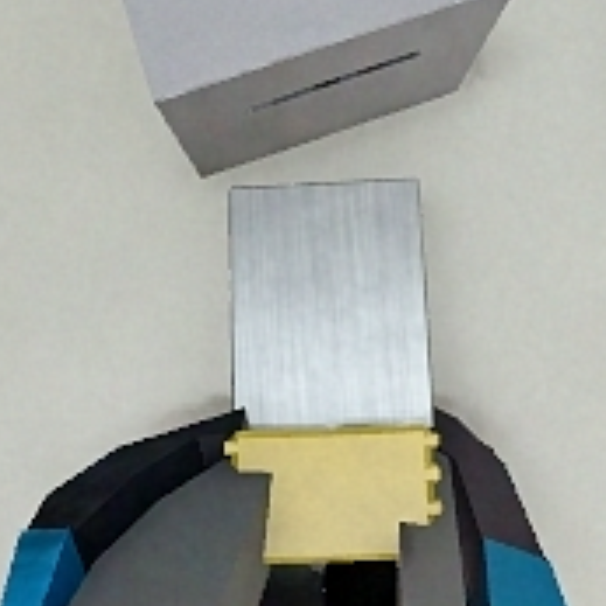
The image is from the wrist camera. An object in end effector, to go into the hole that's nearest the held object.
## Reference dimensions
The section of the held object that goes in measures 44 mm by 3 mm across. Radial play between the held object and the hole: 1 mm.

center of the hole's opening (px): (332, 82)
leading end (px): (323, 183)
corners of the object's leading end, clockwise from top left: (231, 186), (415, 176), (415, 180), (234, 189)
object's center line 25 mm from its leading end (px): (327, 290)
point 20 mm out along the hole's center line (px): (361, 159)
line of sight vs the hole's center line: 75°
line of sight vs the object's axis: 74°
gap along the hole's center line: 22.7 mm
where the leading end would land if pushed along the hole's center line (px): (291, 94)
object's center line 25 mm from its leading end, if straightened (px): (360, 285)
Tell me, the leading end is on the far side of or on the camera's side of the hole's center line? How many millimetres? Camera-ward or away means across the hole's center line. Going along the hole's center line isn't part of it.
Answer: Unclear from this view: somewhere between 6.0 mm to the camera's side and 8.0 mm to the far side. I'd look again from closer, or from another side.
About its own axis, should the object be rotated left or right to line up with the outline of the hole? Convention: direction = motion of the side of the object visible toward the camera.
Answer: right
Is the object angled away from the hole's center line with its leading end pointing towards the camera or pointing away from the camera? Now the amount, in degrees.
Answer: 8° away
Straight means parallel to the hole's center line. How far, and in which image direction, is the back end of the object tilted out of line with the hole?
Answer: 17° to the left
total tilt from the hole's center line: 19°
